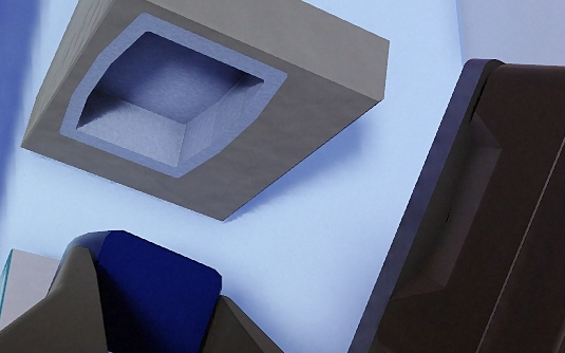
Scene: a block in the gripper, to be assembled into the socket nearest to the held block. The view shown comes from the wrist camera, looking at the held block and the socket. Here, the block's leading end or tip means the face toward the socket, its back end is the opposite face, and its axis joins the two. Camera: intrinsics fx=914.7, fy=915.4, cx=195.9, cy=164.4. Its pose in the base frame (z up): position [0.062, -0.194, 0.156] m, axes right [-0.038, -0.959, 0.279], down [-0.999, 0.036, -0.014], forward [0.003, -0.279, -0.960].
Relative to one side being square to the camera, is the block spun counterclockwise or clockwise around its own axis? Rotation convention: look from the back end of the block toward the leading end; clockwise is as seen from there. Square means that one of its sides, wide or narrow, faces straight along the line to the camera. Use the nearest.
Clockwise
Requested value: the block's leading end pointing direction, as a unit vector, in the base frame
[0.89, -0.43, -0.13]
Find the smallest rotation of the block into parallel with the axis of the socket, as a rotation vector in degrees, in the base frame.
[7, 14, 4]
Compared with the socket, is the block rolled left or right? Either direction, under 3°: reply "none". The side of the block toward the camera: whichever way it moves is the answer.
none
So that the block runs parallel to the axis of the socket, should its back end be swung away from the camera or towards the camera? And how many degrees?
14° towards
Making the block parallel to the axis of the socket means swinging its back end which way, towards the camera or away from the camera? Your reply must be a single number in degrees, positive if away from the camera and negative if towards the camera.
-14
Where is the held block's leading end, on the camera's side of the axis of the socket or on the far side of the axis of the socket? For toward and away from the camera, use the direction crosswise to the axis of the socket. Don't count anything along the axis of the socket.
Far side
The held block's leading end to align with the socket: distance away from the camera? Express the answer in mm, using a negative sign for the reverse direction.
-1.8
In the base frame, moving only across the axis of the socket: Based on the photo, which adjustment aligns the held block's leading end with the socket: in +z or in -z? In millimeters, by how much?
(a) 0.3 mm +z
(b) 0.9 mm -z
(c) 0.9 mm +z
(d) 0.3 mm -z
c
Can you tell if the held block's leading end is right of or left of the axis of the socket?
Right
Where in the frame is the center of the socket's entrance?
(162, 106)
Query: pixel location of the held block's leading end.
(140, 255)
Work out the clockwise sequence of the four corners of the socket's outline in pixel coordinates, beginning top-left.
(137, 26), (274, 84), (183, 170), (67, 126)
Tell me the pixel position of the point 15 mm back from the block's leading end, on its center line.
(116, 316)
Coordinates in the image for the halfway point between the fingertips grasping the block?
(141, 293)
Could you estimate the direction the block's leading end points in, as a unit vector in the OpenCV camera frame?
[0.34, -0.90, 0.25]
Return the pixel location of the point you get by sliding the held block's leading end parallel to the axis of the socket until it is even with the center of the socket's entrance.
(173, 113)
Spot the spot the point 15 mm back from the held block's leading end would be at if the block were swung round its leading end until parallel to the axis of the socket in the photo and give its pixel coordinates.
(126, 316)
